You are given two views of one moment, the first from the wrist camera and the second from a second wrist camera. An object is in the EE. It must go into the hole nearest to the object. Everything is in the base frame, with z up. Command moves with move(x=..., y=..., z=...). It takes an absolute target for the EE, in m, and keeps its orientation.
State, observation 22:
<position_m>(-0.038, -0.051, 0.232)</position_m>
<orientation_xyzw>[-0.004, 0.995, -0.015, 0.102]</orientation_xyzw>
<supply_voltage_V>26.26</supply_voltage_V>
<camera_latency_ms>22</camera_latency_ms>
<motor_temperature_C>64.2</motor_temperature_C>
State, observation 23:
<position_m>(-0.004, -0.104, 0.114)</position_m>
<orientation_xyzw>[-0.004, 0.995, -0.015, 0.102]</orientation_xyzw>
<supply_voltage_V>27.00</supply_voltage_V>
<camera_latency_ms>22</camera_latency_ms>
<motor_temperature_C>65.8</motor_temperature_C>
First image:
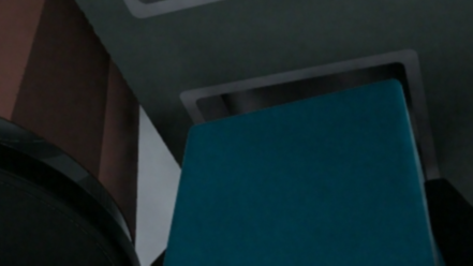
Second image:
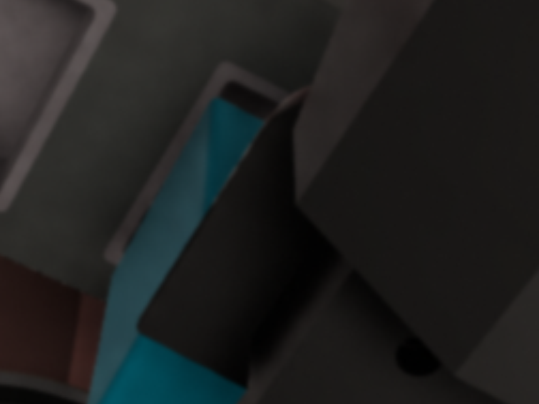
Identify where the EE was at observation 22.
(-0.038, -0.051, 0.232)
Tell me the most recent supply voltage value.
27.00 V
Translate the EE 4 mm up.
move(x=-0.004, y=-0.104, z=0.118)
